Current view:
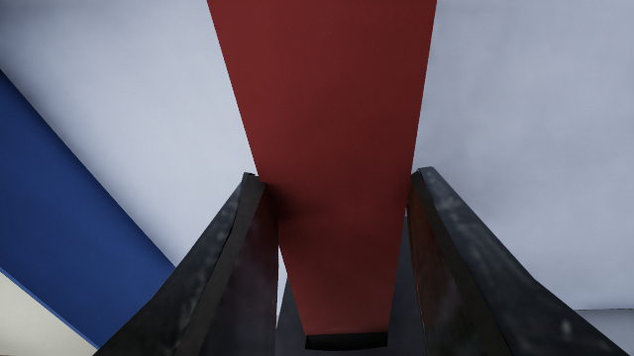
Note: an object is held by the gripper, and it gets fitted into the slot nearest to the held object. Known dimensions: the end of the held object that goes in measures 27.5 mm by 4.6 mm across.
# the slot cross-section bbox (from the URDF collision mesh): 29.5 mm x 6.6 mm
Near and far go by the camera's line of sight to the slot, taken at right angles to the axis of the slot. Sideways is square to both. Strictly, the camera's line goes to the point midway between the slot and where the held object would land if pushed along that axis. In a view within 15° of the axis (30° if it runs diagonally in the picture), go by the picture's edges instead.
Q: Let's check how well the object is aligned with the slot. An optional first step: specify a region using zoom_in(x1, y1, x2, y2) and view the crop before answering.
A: zoom_in(130, 56, 430, 356)
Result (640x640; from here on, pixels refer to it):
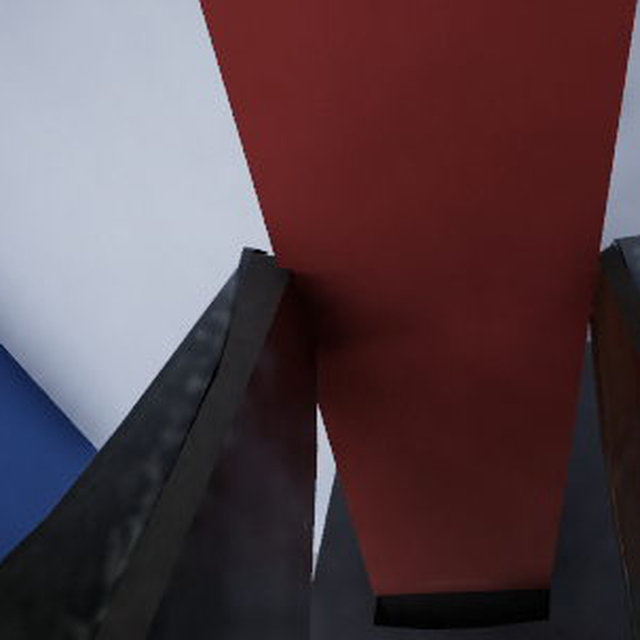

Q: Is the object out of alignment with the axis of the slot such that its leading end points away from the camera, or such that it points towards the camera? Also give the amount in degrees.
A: away, 16.6°

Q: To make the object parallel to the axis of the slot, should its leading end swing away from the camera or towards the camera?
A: towards

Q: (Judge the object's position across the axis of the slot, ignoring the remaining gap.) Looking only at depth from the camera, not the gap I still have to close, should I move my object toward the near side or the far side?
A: Toward the far side.

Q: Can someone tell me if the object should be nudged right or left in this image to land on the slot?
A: It should be nudged left.

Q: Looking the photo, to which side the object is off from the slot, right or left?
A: Right

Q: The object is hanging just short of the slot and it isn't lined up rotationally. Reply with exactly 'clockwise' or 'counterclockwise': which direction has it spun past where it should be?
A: counterclockwise

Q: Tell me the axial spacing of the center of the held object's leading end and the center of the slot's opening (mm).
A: 9 mm

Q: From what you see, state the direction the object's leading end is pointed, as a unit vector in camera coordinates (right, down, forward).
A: [0.08, 0.59, 0.80]

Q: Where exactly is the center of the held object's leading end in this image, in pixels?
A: x=460, y=580

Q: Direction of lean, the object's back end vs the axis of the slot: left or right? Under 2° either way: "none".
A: right

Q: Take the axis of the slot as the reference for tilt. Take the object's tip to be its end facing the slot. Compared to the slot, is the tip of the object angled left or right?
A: Left.

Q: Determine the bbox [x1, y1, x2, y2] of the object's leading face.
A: [373, 563, 549, 596]

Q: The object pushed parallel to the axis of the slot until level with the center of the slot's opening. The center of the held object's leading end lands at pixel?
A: x=474, y=607

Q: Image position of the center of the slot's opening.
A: x=460, y=609

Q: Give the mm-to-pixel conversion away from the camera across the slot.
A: 5.5
